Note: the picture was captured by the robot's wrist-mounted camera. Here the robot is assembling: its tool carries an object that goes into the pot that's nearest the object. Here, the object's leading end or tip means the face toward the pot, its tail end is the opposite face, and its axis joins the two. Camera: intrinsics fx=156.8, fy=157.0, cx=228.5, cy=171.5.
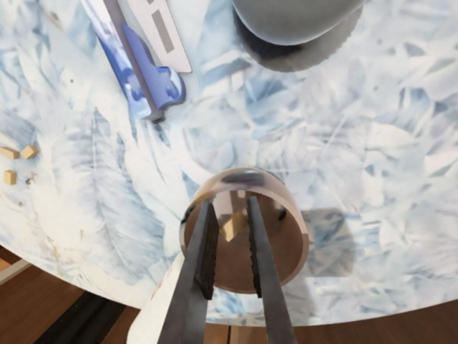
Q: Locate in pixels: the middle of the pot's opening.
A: [240, 245]
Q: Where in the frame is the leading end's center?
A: [234, 223]
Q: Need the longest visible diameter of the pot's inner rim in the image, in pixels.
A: 120
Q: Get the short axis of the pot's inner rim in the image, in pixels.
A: 99
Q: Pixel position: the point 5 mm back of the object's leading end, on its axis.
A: [233, 226]
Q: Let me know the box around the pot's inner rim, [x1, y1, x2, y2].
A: [183, 190, 303, 290]
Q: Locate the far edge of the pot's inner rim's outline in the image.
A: [235, 289]
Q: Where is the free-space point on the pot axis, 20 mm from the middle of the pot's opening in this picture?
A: [239, 267]
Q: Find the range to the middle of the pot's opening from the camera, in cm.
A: 13.3 cm
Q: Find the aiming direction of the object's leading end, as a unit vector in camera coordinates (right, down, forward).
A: [0.10, -0.08, 0.99]
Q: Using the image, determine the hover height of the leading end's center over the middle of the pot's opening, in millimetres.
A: 4.2
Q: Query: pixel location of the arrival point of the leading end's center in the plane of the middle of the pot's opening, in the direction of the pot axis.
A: [234, 220]
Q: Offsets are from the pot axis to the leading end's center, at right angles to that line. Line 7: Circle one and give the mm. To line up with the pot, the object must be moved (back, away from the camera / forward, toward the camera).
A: Back, away from the camera, 20.7 mm
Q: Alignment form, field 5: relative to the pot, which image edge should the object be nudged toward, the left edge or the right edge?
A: Right edge
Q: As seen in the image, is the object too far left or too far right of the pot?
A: Too far left
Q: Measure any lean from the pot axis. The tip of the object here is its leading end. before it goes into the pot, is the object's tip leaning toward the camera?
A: no
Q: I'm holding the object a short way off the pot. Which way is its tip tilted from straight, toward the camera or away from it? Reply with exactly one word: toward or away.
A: away
